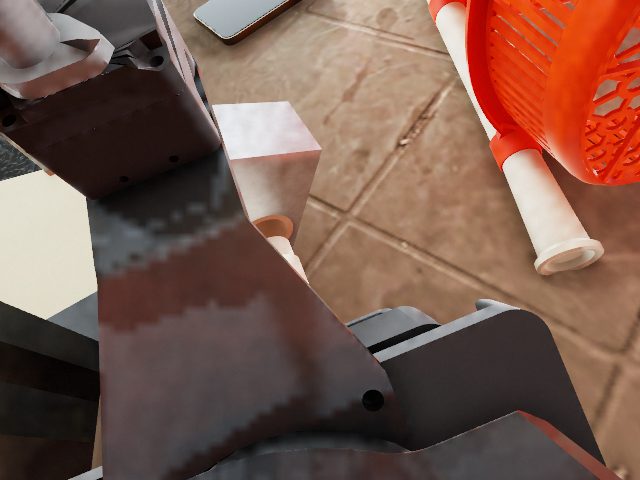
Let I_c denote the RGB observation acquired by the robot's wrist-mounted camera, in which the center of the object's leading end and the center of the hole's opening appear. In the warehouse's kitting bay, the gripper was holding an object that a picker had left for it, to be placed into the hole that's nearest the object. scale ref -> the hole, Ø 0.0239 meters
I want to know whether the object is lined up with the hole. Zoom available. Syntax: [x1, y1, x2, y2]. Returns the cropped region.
[220, 170, 320, 270]
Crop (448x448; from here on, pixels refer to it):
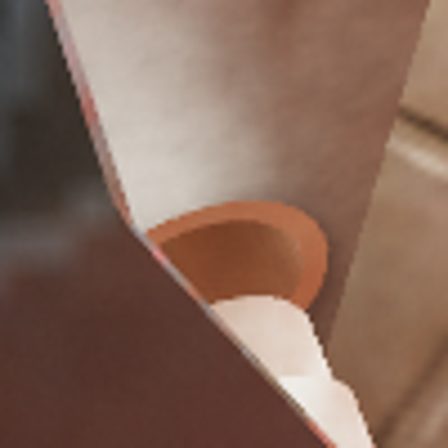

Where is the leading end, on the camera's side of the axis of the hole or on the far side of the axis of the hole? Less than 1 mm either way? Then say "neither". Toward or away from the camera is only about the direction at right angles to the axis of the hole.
camera's side

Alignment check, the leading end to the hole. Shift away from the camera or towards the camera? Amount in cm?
0.3 cm away

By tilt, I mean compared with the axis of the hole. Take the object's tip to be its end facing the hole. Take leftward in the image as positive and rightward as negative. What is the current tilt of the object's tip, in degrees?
-7°

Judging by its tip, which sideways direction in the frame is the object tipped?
Right

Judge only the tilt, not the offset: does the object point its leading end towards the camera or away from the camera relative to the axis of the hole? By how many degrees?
7 degrees towards
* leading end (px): (219, 343)
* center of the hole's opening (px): (199, 299)
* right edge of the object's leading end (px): (305, 311)
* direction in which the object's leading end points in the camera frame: [-0.35, -0.84, 0.42]
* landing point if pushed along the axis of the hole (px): (190, 286)
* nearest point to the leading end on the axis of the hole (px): (228, 356)
